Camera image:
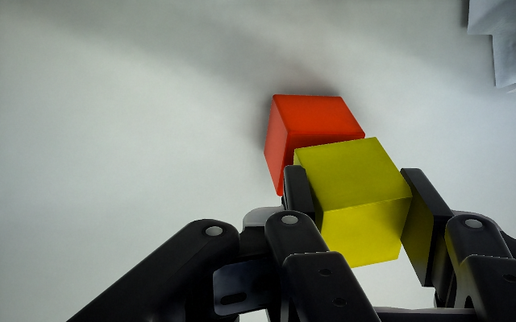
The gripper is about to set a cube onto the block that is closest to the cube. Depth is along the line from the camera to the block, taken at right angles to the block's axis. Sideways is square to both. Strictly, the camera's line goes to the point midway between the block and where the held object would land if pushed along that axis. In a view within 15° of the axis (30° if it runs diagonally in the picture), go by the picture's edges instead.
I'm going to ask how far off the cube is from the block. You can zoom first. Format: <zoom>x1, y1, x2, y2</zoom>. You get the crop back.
<zoom>200, 70, 420, 290</zoom>
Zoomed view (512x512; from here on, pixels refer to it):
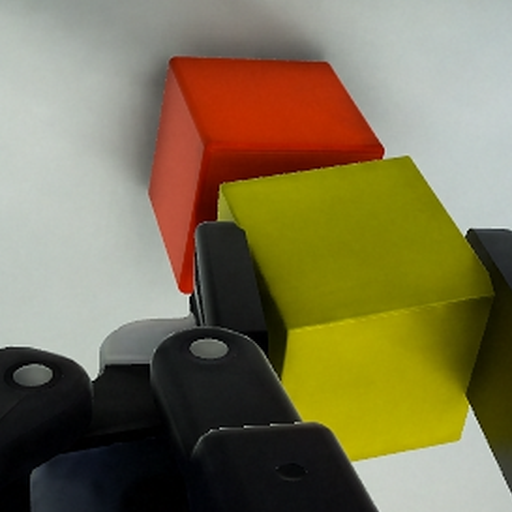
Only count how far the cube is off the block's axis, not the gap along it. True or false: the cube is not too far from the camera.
True
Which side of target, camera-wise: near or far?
Near.
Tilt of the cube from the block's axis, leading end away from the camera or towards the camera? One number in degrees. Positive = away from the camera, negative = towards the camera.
-6
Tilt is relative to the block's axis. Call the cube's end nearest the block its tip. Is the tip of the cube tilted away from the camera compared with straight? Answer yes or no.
no
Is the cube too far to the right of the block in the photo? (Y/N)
Y
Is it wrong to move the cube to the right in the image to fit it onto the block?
Yes
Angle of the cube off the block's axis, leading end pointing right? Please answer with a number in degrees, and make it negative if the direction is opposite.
-1
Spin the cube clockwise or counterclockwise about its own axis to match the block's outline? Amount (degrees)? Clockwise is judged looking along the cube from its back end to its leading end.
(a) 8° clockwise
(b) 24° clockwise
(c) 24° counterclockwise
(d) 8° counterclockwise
a
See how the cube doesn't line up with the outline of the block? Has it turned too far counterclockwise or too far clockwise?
counterclockwise
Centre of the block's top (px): (281, 225)
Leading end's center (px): (305, 245)
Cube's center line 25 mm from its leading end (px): (367, 364)
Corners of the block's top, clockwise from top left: (207, 146), (389, 148), (347, 295), (178, 298)
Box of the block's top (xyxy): [178, 146, 389, 298]
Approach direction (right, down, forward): [-0.18, -0.57, 0.80]
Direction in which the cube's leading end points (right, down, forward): [-0.23, -0.63, 0.74]
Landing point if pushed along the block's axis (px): (285, 205)
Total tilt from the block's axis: 6°
